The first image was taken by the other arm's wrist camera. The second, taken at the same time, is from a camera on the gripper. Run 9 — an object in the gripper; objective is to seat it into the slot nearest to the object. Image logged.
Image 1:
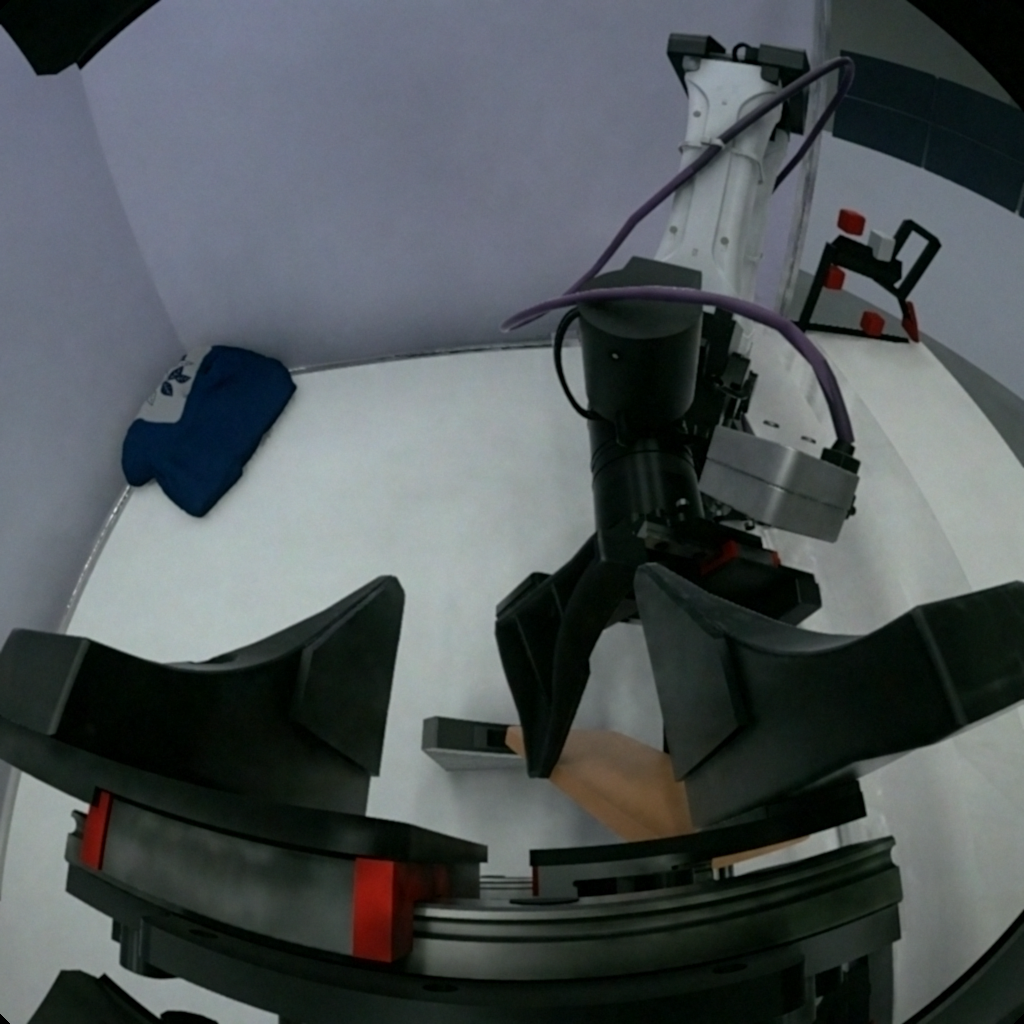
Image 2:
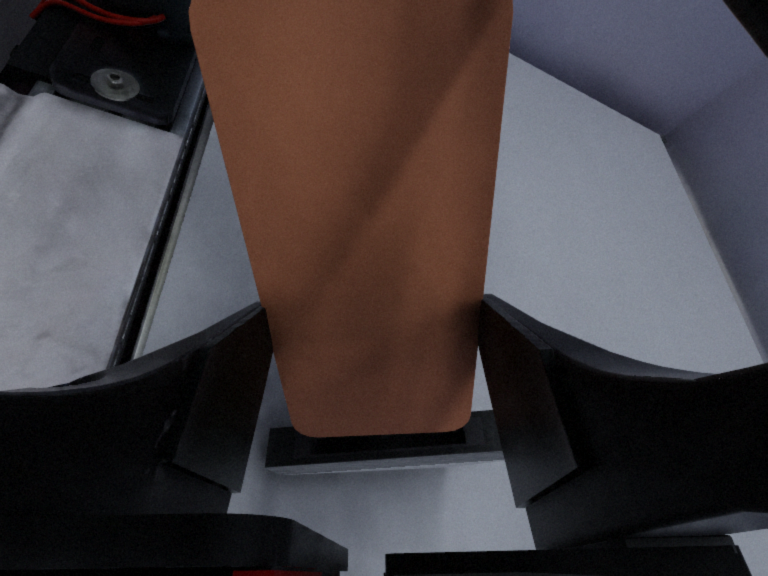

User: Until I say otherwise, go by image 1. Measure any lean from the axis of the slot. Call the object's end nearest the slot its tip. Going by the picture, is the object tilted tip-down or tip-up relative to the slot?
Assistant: tip-up
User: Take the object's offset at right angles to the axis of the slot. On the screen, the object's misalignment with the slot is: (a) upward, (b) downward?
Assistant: (a) upward
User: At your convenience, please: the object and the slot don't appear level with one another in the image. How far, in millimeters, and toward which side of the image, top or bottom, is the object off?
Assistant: Toward the top, 1.8 mm
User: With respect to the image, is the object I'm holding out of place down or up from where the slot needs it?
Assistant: up
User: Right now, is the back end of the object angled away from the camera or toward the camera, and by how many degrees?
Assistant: Toward the camera, 12 degrees
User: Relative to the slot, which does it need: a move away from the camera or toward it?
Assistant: away
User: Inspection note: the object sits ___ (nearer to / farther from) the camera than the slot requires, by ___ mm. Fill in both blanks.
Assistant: Nearer to, 1.9 mm
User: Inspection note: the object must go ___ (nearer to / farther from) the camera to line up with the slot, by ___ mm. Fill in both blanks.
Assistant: Farther from, 1.9 mm
